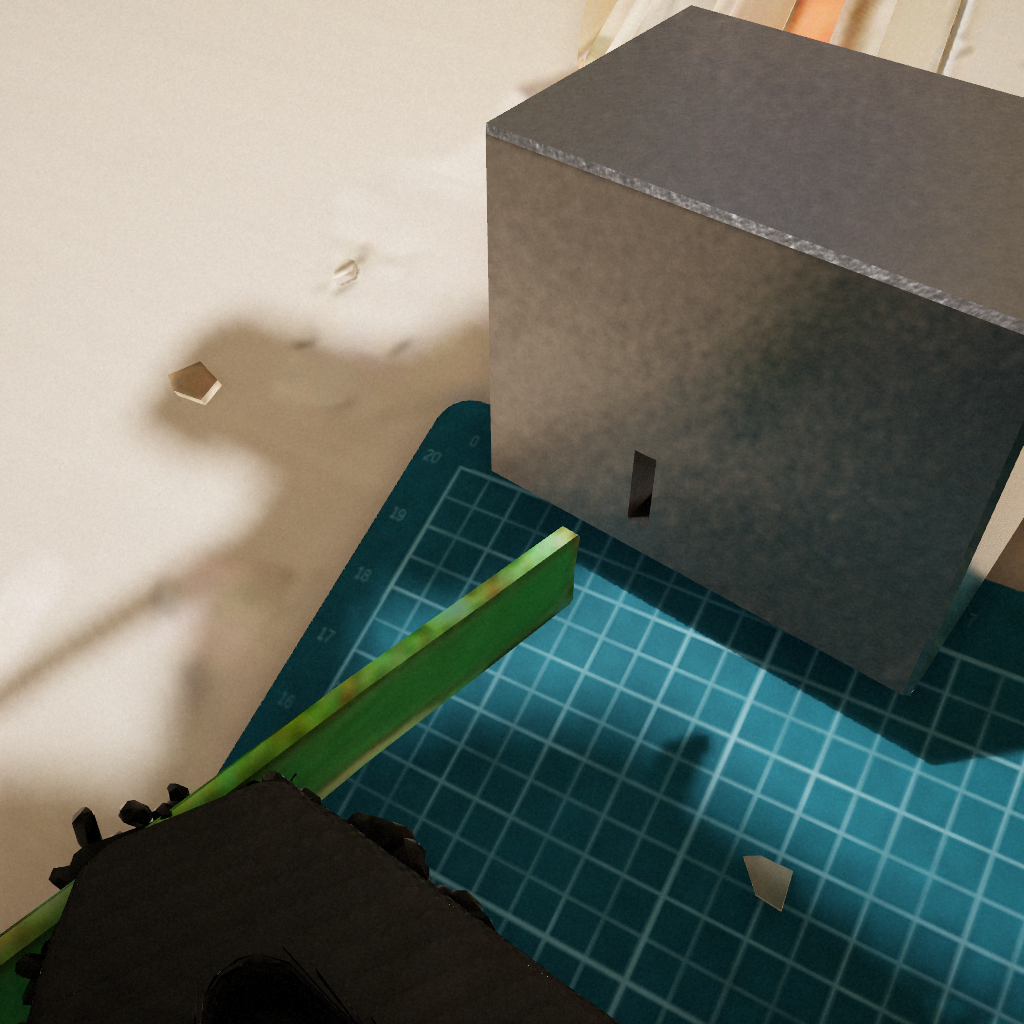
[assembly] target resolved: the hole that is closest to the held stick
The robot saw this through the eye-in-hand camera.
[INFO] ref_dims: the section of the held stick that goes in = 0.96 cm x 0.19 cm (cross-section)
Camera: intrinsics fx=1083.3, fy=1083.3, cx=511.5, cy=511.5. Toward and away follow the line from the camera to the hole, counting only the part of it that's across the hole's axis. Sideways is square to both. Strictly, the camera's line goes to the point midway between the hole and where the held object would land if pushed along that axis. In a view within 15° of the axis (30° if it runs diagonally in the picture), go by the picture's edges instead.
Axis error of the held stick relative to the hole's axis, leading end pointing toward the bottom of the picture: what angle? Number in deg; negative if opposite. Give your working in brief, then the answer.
Leading end at (570, 562)
30 mm back along its center line: (339, 738)
If it were straight, that would be at (356, 775)
The difference has a component of 38.1 px toward the top of the picture
At about 12.26 px/mm, that's 38.1 / 12.26 = 3.1 mm
Its back end leans asin(3.1 / 30) = 6° that way, so its leading end points toward the bottom of the picture
So: +6
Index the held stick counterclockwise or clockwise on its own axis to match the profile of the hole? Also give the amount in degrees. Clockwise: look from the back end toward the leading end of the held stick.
1° clockwise
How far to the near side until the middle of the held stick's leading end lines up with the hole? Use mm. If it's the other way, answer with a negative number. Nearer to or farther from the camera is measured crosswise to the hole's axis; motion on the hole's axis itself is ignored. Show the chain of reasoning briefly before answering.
Leading end at (570, 562), hole at (641, 490)
Gap along the axis ≈ 16.5 mm
Pushed straight in, it lands at (662, 471)
Its miss has a component of 27.5 px to the near side
Scale that way ≈ 5.97 px/mm
Offset = 27.5 / 5.97 = 4.6 mm
So: -4.6
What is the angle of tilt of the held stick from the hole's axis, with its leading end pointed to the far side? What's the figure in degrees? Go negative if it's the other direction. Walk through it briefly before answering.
If it were straight, the held stick would be seen about 56° from end-on
It's seen about 51° from end-on
Its back end leans 56 - 51 = 5° to the near side, so its leading end points to the far side
So: +5
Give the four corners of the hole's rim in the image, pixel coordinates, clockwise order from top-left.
(634, 449), (656, 460), (647, 528), (627, 517)
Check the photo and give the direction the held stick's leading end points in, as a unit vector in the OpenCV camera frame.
[0.65, -0.44, 0.61]
